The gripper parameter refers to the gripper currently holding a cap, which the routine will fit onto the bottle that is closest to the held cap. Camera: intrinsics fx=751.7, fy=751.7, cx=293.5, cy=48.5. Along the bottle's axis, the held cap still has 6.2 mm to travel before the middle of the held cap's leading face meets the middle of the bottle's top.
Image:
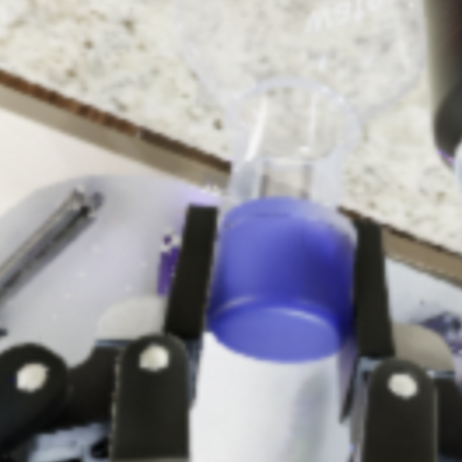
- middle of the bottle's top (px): (285, 191)
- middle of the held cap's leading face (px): (287, 234)
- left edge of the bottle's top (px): (228, 185)
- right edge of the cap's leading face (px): (356, 241)
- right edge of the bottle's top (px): (343, 196)
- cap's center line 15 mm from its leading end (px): (281, 298)
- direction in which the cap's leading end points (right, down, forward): [0.08, -0.72, 0.69]
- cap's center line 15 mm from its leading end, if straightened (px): (282, 295)
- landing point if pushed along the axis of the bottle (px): (289, 211)

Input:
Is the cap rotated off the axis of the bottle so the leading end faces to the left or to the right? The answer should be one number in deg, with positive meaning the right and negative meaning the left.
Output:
0

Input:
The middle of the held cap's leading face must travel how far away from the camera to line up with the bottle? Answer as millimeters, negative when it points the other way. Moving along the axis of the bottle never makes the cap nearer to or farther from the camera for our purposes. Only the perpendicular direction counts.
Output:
-7.1

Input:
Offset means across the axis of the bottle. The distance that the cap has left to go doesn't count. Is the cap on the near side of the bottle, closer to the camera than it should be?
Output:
No
